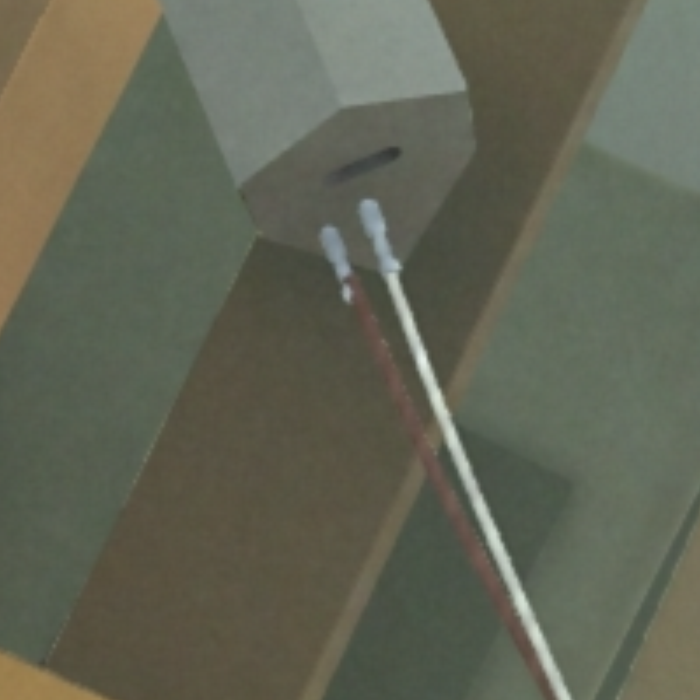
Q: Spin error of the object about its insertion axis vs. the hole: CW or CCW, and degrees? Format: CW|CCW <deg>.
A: CCW 31
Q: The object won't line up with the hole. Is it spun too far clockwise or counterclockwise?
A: It's spun 31° too far counterclockwise.
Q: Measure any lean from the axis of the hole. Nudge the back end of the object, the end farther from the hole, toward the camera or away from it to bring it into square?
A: Away from it
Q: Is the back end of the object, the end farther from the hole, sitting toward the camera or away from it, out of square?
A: Toward the camera
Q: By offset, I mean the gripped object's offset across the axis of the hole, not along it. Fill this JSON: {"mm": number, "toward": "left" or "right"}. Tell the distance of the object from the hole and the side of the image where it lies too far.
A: {"mm": 3.0, "toward": "left"}
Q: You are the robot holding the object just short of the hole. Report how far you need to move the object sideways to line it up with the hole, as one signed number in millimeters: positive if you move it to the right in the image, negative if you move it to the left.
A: +3.0 mm
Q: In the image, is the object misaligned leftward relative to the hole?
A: Yes
